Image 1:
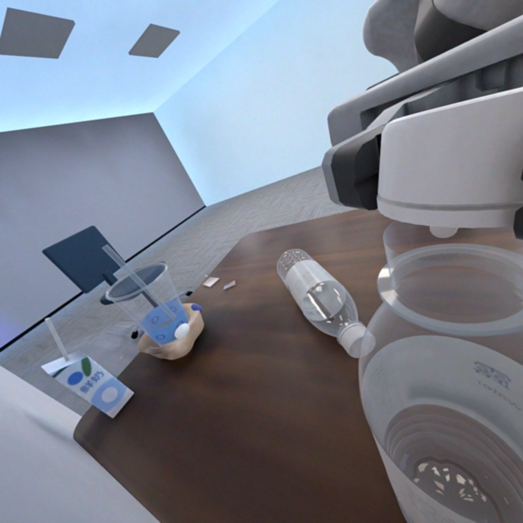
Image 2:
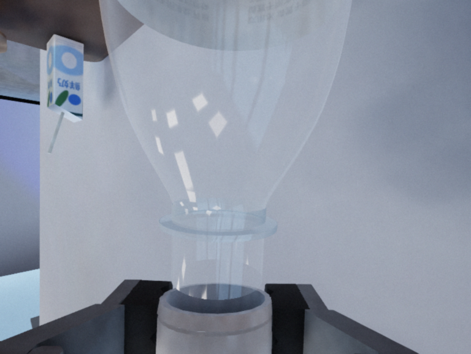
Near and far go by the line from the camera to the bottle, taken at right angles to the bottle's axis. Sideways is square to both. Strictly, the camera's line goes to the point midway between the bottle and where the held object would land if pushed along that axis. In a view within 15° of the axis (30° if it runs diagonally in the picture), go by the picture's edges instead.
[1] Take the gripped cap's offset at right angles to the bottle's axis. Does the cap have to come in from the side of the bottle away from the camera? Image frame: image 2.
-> No

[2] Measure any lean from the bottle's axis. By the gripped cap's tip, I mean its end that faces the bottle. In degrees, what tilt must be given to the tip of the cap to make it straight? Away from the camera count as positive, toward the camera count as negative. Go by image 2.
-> -13°
